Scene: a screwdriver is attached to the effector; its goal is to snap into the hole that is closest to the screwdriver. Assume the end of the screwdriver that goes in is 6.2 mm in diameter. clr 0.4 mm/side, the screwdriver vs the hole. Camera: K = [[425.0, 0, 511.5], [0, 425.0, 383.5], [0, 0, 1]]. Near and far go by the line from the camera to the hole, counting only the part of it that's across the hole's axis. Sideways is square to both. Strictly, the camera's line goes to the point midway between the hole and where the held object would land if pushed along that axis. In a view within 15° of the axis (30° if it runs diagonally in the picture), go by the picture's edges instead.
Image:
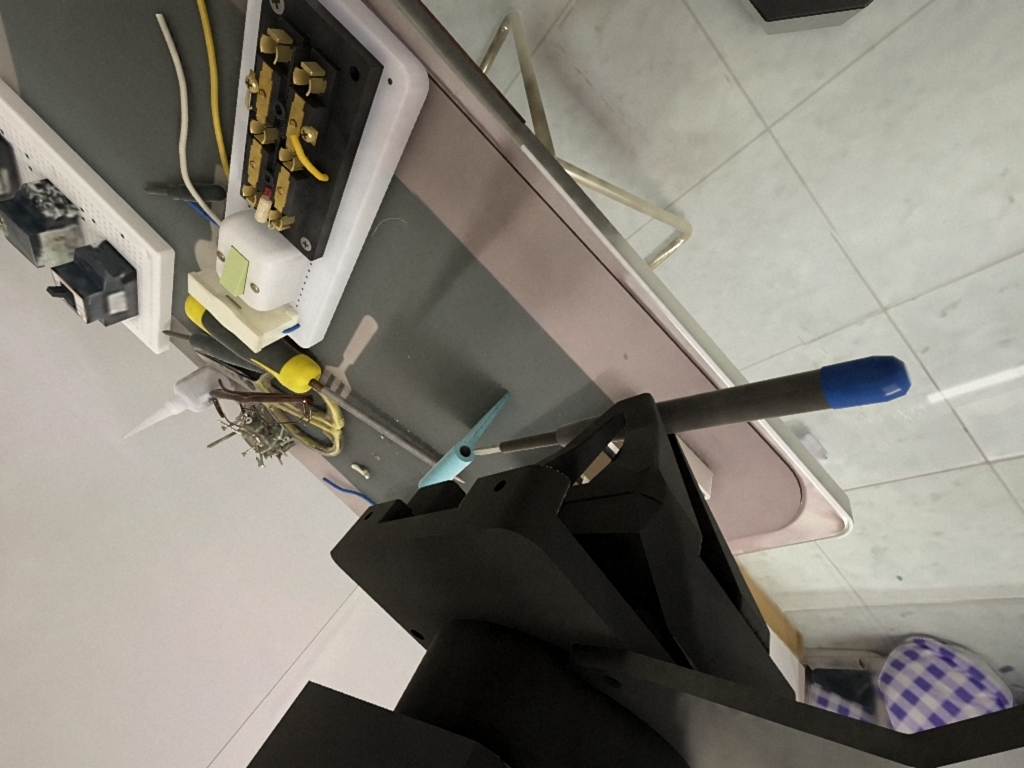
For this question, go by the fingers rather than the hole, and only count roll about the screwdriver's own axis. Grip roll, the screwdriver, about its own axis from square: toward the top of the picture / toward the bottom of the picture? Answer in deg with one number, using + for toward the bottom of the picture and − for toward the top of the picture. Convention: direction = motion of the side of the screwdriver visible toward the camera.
1
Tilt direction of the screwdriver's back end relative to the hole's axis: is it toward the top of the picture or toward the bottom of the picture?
down
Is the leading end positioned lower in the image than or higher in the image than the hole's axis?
lower
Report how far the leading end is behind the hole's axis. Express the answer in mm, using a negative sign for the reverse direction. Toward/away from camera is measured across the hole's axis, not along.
1
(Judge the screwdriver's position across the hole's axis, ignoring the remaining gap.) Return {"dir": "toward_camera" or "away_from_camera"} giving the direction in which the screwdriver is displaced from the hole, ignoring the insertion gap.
{"dir": "away_from_camera"}
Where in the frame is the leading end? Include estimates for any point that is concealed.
[473, 452]
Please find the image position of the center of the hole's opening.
[465, 451]
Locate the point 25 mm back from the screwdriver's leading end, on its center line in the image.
[499, 447]
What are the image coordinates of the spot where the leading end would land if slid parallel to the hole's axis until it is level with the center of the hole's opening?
[470, 454]
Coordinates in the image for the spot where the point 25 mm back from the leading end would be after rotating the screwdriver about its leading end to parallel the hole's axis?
[494, 433]
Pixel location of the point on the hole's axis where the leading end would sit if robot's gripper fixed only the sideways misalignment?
[467, 449]
